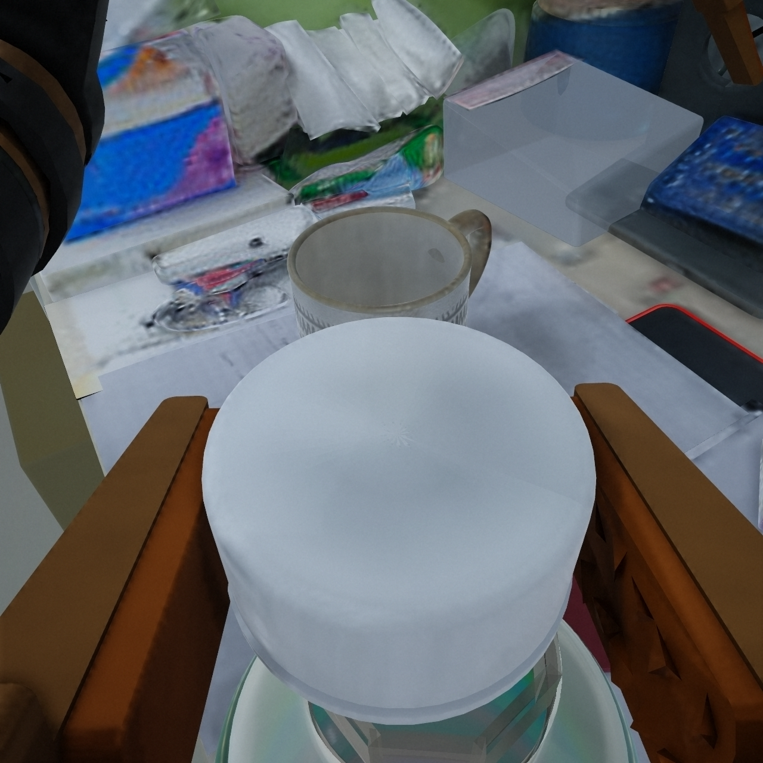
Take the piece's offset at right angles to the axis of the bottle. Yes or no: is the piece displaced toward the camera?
No
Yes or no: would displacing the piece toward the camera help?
Yes
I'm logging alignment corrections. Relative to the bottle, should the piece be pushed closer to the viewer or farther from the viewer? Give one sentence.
It should be pushed closer to the viewer.
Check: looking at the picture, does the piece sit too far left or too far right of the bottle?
Too far left
